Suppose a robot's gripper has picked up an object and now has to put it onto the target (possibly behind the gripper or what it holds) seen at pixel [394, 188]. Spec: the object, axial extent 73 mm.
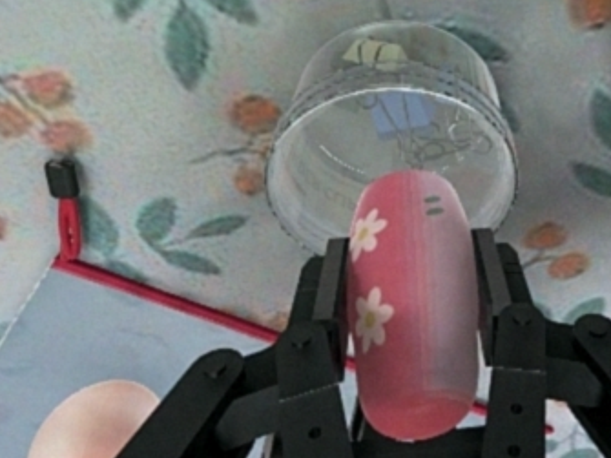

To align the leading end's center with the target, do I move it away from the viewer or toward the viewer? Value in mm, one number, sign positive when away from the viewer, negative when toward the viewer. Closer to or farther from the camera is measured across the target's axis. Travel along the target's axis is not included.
6
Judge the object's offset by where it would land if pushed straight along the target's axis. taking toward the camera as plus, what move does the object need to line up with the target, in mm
-6 mm
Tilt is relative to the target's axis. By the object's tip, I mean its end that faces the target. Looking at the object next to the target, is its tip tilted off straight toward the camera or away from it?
Its tip is tilted off toward the camera.
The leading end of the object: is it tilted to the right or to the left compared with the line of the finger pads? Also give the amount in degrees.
Left, 1°
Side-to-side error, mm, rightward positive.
5 mm
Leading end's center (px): (408, 200)
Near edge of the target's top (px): (398, 81)
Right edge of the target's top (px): (518, 190)
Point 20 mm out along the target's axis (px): (392, 227)
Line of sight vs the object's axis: 54°
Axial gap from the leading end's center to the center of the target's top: 13 mm
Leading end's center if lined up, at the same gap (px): (393, 213)
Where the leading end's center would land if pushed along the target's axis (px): (408, 175)
